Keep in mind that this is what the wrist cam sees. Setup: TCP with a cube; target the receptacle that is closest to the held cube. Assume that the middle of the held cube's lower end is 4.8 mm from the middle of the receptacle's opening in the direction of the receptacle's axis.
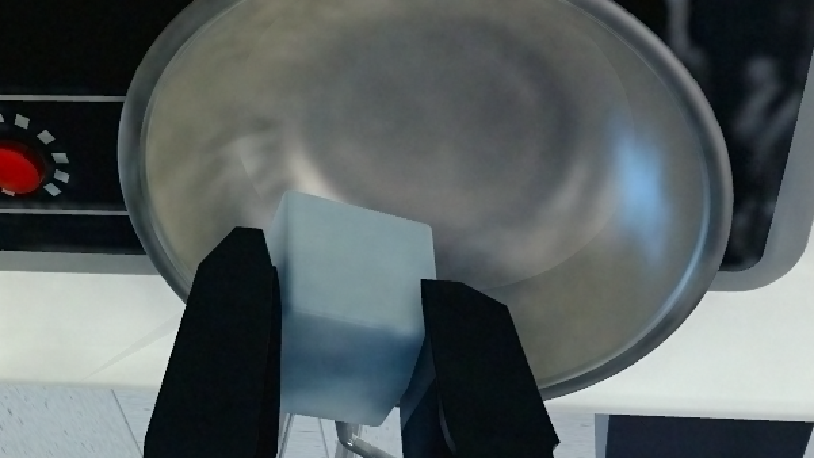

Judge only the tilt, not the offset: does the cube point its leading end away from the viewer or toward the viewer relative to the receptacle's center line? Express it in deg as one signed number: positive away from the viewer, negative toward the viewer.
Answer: -1.0
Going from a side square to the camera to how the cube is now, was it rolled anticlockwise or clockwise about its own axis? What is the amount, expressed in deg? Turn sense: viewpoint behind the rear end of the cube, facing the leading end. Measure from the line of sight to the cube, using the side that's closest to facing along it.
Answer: Clockwise, 21.3°
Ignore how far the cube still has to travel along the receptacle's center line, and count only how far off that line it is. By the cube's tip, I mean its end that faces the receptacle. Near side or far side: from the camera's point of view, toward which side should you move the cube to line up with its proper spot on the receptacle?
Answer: Near side
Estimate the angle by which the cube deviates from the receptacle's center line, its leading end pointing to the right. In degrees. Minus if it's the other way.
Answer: -11.6
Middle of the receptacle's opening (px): [416, 225]
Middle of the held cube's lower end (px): [333, 257]
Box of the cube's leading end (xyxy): [239, 185, 433, 318]
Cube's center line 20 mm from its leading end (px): [336, 355]
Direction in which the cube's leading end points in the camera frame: [-0.09, -0.72, 0.69]
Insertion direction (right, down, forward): [0.10, -0.68, 0.73]
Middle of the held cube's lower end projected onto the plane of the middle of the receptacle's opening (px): [339, 237]
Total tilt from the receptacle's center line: 11.6°
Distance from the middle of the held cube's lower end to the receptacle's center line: 13.7 mm
